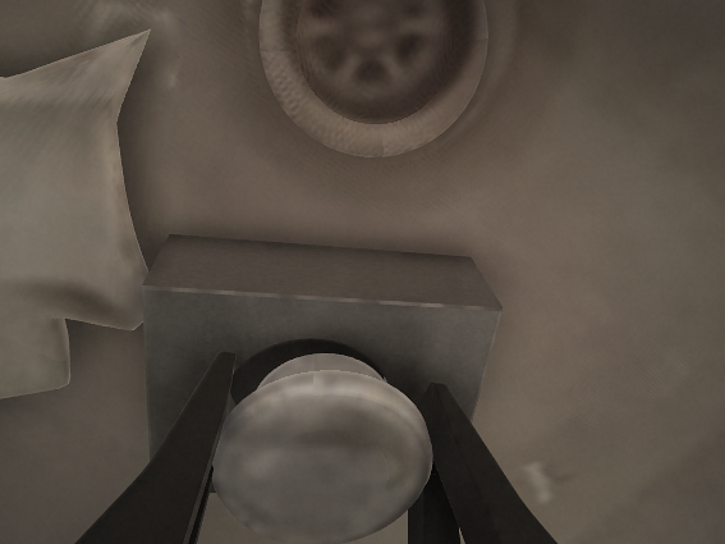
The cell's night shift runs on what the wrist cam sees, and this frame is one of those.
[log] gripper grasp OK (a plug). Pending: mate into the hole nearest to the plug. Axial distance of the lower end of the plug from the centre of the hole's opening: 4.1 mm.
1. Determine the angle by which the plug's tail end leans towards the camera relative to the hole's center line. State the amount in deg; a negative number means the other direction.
-1
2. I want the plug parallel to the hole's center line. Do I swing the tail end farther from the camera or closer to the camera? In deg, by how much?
Closer, 1°
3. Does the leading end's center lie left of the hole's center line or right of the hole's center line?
Right
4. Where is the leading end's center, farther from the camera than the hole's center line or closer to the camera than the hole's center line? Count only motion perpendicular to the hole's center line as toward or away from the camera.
Closer
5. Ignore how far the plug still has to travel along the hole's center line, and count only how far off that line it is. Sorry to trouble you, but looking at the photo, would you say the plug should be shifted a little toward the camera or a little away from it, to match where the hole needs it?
away
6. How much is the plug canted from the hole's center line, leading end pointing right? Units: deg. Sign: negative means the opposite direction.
0
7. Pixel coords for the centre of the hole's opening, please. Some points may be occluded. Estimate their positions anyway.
x=307, y=409
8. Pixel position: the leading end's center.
x=322, y=410
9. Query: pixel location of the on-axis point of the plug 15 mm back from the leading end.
x=324, y=464
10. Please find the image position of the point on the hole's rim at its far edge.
x=310, y=470
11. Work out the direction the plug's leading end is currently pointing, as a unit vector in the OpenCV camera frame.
[-0.11, -0.45, 0.88]
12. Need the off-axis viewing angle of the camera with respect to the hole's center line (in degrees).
40°
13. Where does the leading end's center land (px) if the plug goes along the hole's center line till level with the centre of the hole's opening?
x=321, y=398
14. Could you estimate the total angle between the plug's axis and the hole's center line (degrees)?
1°
